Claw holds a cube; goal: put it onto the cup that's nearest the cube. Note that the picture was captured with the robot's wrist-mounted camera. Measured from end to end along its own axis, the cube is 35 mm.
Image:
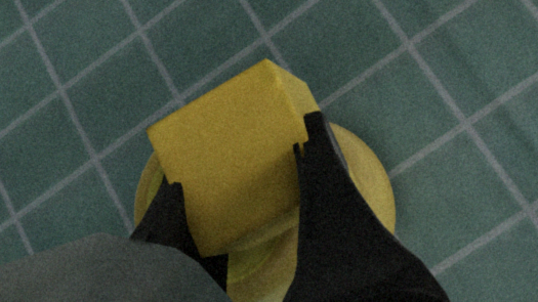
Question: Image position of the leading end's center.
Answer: (279, 164)
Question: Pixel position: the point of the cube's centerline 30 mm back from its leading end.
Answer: (241, 157)
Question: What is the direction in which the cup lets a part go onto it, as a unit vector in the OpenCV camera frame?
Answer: [0.27, 0.20, 0.94]
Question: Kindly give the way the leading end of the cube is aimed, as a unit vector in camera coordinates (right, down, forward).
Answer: [0.25, 0.17, 0.95]
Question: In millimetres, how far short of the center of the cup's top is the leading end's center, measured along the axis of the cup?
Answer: 3.7 mm
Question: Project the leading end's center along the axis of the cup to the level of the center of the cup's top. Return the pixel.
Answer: (283, 165)
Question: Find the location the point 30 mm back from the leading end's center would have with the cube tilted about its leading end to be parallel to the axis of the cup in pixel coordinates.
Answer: (237, 153)
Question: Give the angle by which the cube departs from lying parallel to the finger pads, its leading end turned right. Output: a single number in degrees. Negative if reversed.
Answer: 0.0
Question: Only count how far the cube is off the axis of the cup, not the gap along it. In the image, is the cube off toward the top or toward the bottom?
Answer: Top
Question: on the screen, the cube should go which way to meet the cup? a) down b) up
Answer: a
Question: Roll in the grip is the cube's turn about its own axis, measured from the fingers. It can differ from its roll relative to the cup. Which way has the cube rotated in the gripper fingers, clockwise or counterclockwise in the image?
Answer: Counterclockwise
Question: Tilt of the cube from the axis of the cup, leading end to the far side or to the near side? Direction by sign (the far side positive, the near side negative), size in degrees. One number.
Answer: 1.9
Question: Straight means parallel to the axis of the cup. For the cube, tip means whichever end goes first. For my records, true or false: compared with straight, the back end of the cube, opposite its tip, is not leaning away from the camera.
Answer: True
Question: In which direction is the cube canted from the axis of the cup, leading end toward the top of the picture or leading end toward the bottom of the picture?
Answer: up
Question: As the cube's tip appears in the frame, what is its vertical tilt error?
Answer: Tip tilted up
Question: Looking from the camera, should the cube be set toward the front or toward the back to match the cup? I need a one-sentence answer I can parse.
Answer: It should be set toward the back.
